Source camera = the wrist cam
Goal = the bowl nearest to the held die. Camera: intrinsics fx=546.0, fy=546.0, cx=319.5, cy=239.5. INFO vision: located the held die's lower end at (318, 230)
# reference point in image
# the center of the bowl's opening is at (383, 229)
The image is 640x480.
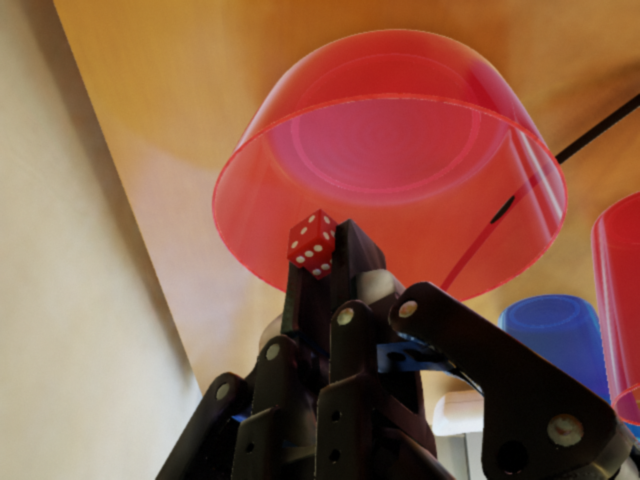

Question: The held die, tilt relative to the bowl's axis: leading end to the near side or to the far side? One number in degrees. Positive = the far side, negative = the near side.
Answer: 12
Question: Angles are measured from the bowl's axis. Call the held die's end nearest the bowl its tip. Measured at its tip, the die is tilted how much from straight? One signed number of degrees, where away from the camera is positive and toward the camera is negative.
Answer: +12°
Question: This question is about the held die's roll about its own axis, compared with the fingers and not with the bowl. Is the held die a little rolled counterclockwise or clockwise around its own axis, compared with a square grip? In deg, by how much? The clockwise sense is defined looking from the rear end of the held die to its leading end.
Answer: 5° counterclockwise
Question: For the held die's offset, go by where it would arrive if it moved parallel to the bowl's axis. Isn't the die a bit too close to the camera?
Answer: Yes
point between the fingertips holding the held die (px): (338, 251)
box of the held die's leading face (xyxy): [288, 206, 349, 252]
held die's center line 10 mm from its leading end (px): (317, 250)
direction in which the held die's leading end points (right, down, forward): [0.03, -0.68, 0.74]
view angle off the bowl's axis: 54°
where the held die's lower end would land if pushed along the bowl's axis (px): (319, 216)
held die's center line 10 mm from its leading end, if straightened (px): (317, 255)
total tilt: 12°
